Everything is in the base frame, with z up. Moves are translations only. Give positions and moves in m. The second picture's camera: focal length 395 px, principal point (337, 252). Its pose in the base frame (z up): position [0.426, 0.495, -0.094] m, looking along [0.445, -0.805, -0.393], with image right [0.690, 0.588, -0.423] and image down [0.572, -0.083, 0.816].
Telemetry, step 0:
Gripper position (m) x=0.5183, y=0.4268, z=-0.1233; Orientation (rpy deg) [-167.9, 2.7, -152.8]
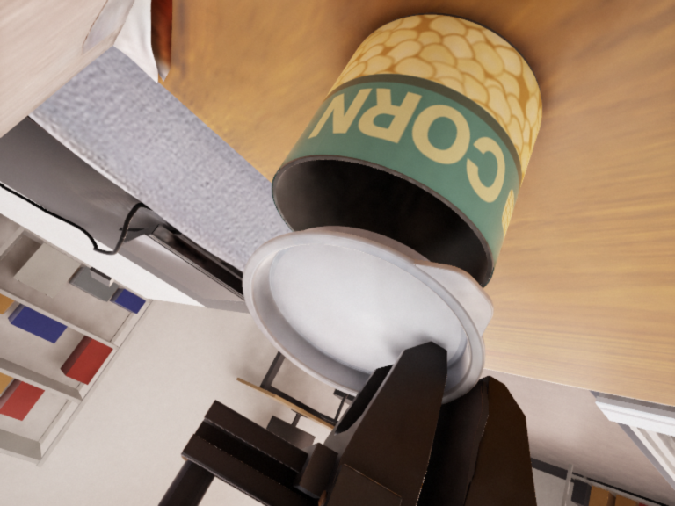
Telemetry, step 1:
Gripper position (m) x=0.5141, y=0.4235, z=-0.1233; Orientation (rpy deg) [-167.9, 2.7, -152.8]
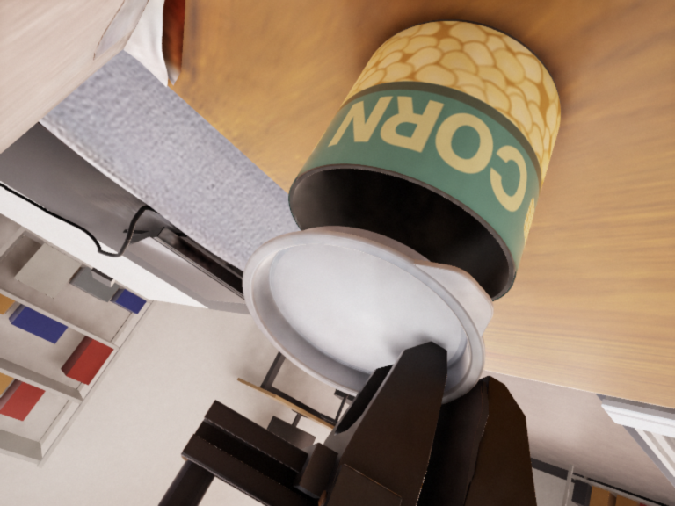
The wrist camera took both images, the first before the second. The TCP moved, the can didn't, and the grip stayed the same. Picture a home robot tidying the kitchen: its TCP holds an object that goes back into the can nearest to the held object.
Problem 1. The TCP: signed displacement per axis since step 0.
x=-0.0042, y=-0.0033, z=0.0000

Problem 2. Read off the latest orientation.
[-167.9, 2.7, -152.8]

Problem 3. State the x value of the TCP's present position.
0.5141

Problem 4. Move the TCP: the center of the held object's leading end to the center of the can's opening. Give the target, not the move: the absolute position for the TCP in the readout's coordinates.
x=0.5093, y=0.4302, z=-0.1409

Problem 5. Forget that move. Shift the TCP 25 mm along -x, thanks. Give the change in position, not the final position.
x=-0.0250, y=0.0000, z=0.0000
